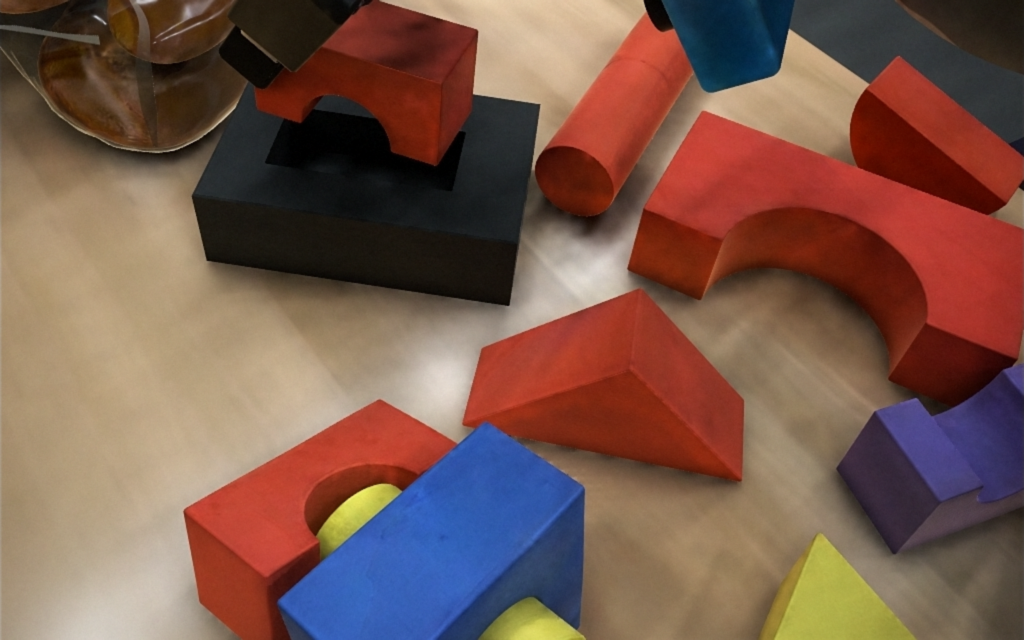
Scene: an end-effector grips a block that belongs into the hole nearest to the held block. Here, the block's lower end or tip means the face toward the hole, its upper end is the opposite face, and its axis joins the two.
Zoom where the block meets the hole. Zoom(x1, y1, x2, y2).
zoom(180, 0, 530, 350)
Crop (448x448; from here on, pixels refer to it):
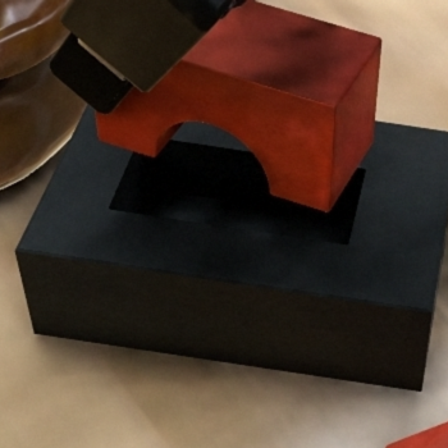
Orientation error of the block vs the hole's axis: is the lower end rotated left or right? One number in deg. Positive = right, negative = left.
-1
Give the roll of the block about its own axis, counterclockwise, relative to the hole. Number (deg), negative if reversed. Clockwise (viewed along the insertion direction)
-12
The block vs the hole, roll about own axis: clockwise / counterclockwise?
Clockwise
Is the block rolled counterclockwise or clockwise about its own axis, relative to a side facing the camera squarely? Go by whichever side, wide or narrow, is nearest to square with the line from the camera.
Clockwise
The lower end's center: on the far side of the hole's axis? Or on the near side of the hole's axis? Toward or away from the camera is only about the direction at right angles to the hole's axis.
Near side
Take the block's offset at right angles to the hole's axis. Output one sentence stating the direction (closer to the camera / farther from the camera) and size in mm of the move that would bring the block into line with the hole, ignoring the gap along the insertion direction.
Move it 3 mm farther from the camera.
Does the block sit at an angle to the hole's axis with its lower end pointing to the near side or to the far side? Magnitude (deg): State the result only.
0°
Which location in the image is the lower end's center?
(238, 142)
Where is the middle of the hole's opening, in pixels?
(241, 188)
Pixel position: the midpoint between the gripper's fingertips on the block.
(109, 53)
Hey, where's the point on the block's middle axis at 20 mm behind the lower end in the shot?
(237, 87)
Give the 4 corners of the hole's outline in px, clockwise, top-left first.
(140, 135), (366, 168), (348, 245), (107, 209)
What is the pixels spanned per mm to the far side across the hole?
2.1
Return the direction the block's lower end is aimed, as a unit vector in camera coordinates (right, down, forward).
[-0.10, 0.64, 0.76]
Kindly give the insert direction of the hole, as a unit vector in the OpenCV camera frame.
[-0.09, 0.63, 0.77]
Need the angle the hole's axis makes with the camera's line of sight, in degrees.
50°
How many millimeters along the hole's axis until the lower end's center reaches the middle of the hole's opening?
21 mm
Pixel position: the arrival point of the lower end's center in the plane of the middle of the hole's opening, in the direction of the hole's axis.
(240, 194)
